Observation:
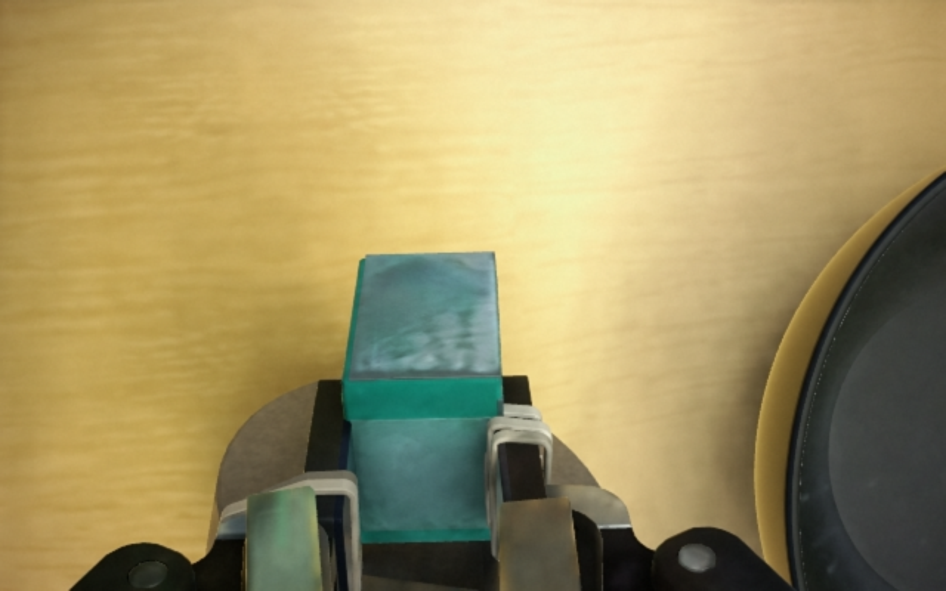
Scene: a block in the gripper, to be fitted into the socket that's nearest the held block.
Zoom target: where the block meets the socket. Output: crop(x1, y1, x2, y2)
crop(320, 121, 790, 591)
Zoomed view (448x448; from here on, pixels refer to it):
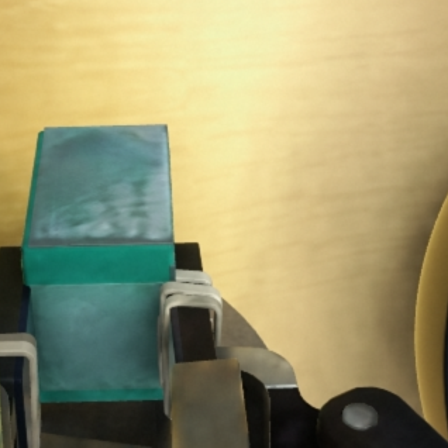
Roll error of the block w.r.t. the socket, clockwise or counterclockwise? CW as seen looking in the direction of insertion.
Clockwise
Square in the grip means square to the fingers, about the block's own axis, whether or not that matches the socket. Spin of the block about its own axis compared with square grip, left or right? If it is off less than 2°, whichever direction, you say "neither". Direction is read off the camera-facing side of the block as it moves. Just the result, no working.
neither
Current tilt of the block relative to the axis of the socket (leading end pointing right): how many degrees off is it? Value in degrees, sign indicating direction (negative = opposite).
15
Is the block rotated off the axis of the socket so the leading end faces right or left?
Right
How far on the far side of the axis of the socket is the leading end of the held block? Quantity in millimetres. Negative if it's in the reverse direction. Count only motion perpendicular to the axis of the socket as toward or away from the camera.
0
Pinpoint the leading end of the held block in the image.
x=109, y=333
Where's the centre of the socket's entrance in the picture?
x=100, y=361
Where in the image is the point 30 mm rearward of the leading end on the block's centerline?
x=102, y=212
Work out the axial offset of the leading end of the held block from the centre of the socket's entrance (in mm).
8 mm
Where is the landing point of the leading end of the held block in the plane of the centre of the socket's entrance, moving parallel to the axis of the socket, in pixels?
x=101, y=360
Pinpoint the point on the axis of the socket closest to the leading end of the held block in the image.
x=108, y=333
